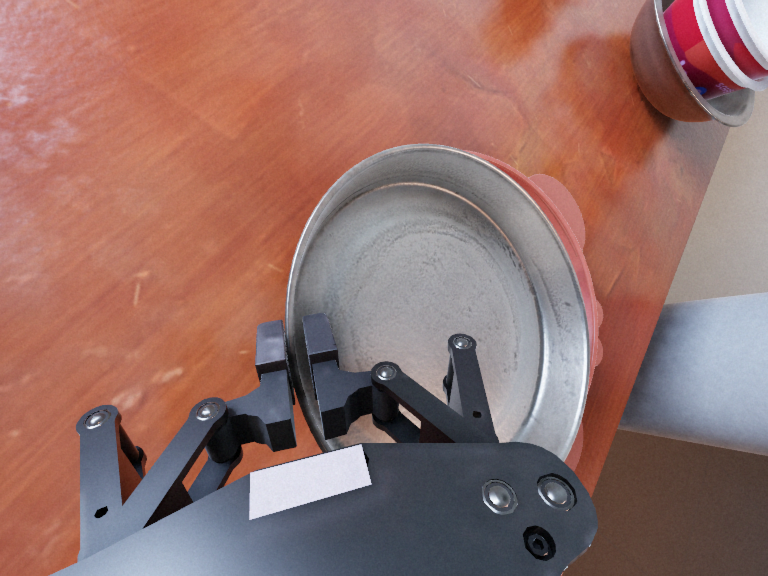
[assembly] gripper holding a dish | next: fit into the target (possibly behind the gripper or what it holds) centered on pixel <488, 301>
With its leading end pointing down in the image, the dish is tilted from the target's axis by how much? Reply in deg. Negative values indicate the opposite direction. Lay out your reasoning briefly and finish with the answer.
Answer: Leading end at (439, 325)
20 mm back along its center line: (472, 320)
If it were straight, that would be at (469, 322)
The difference has a component of 0.8 px up in the image
At about 2.7 px/mm, that's 0.8 / 2.7 = 0.3 mm
Its tail end leans asin(0.3 / 20) = 1° that way, so its leading end points down in the image
So: 1
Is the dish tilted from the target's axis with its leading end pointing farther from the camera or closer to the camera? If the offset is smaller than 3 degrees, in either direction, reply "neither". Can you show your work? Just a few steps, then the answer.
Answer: Leading end at (439, 325)
20 mm back along its center line: (472, 320)
If it were straight, that would be at (469, 322)
The difference has a component of 2.7 px farther from the camera
At about 2.13 px/mm, that's 2.7 / 2.13 = 1.3 mm
Its tail end leans asin(1.3 / 20) = 4° that way, so its leading end points closer to the camera
So: closer
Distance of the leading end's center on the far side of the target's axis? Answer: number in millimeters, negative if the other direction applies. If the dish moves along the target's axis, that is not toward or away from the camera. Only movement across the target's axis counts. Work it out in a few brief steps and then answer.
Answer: Leading end at (439, 325), target at (488, 301)
Gap along the axis ≈ 6.6 mm
Pushed straight in, it lands at (431, 326)
Its miss has a component of 60.5 px closer to the camera
Scale that way ≈ 1.76 px/mm
Offset = 60.5 / 1.76 = 34.4 mm
So: -34.4
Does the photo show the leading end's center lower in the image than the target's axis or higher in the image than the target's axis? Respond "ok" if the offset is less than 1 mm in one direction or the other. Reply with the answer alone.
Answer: lower
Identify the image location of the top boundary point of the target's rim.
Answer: (460, 154)
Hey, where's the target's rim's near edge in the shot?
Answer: (341, 323)
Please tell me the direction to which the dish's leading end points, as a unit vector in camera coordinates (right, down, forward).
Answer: [-0.48, 0.18, 0.86]
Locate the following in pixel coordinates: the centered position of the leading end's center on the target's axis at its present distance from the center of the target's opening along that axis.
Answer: (497, 299)
